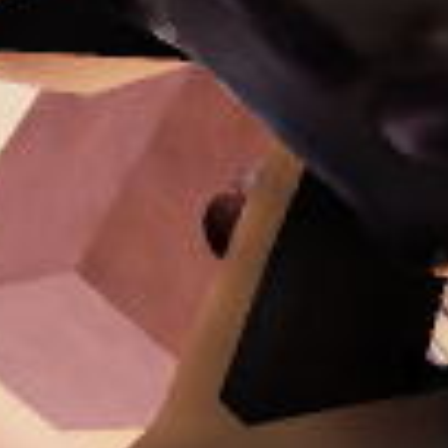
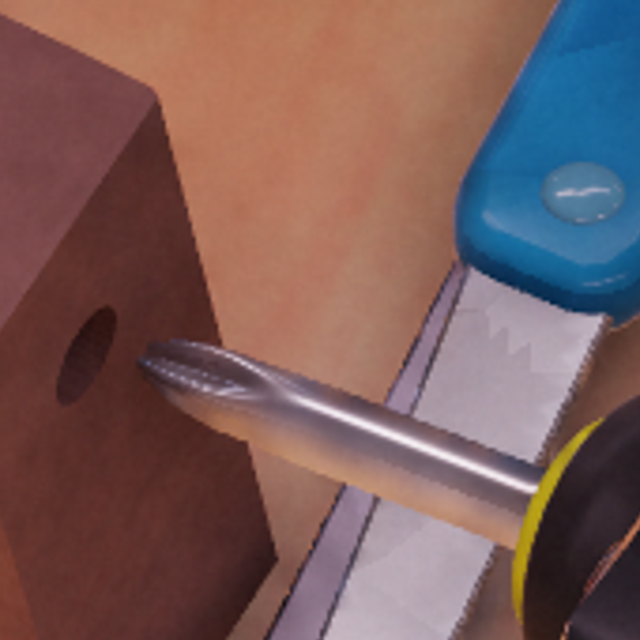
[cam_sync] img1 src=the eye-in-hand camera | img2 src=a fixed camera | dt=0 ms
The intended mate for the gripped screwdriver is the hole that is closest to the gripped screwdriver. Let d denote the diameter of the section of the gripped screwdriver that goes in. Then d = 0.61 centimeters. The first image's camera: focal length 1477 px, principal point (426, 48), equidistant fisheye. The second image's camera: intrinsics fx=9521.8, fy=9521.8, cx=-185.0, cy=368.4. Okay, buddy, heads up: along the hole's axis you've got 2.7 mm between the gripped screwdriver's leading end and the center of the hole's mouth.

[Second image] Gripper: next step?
Tilt the gripped screwdriver's rear end 4 deg down in the image and 9 deg farther from the camera, pivoting on its leading end. Shift the gripped screwdriver 2 mm down in the image and 4 mm closer to the camera. Then slide it straight in.
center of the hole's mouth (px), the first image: (231, 228)
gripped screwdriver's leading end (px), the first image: (241, 183)
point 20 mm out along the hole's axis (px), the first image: (360, 201)
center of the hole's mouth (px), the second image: (86, 356)
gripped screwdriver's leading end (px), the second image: (146, 359)
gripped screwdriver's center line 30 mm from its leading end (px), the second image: (495, 498)
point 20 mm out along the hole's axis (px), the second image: (323, 475)
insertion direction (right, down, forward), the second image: [-0.83, -0.42, 0.36]
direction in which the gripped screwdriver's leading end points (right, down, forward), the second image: [-0.80, -0.33, 0.51]
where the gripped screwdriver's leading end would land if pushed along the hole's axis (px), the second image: (115, 343)
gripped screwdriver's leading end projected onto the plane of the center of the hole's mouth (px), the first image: (225, 186)
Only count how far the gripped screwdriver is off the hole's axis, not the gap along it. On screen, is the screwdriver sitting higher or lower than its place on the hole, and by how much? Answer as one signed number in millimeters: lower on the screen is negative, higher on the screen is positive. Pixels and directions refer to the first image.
+5 mm
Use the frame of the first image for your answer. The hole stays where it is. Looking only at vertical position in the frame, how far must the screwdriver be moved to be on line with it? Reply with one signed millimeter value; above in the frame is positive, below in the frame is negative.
-5 mm
